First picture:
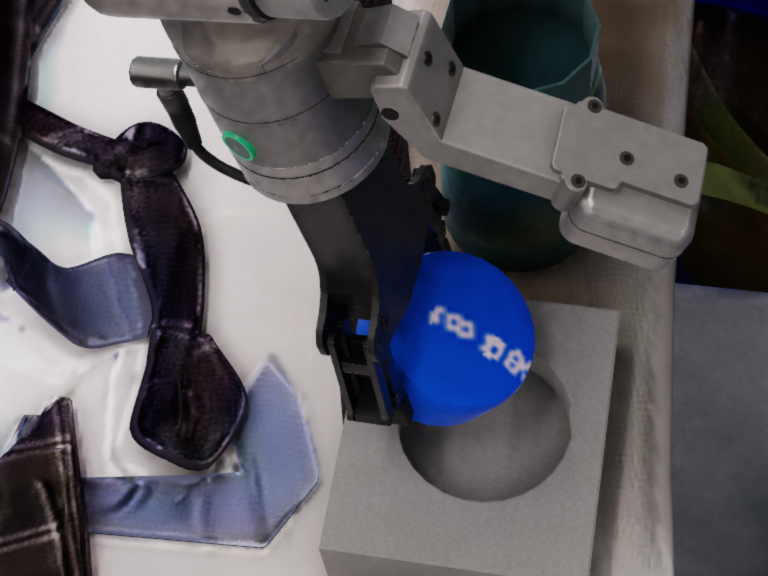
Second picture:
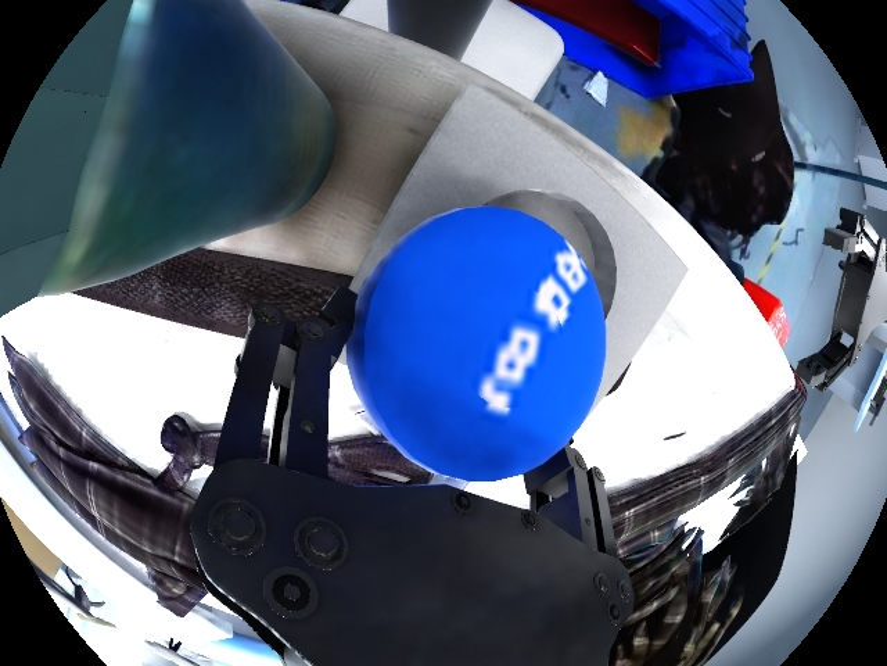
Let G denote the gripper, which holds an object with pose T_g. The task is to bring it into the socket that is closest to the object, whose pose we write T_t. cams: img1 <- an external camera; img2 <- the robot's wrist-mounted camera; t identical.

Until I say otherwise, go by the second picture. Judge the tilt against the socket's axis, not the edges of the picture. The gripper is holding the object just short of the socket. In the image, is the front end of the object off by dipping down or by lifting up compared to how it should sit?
down

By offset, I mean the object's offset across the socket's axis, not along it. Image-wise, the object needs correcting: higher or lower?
Higher

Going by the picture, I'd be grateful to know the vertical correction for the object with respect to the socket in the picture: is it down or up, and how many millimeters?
Up, 10.9 mm

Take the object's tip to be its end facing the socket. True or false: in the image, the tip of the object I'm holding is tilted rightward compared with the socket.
False

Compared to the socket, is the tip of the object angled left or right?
Left.

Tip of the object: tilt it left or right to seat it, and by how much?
Right by 14°

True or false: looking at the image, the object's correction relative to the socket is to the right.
True

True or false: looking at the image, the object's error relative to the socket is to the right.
False
